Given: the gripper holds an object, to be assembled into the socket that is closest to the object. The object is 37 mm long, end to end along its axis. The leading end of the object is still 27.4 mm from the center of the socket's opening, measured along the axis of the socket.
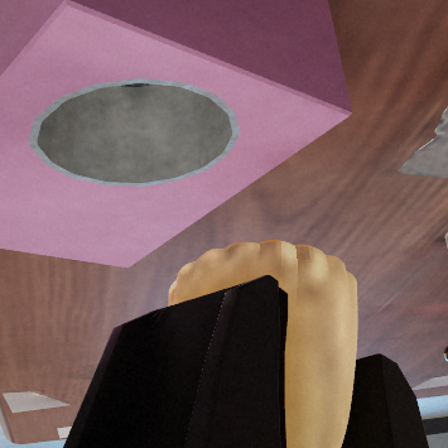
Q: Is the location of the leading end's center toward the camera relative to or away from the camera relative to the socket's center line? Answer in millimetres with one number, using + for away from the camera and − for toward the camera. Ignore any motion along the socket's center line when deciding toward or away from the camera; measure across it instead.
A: 8.0

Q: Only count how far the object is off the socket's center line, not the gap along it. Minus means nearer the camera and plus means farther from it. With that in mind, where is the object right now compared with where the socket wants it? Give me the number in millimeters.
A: +8.0 mm

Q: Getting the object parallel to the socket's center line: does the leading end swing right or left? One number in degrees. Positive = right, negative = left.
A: -7

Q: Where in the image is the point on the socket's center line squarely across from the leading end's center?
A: (147,288)

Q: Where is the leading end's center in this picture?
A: (264,291)

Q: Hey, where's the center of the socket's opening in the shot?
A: (137,138)

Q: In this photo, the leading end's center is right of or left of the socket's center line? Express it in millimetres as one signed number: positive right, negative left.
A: 18.6

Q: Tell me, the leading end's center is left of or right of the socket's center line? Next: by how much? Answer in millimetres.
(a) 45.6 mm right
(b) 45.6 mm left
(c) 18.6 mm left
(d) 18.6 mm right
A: d

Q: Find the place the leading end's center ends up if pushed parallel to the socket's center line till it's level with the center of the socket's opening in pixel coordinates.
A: (244,151)

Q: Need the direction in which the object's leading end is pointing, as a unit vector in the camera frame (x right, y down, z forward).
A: [-0.06, -0.75, 0.66]

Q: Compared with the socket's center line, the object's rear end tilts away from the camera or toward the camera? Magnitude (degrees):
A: 14 degrees toward

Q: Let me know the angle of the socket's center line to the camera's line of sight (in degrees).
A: 58
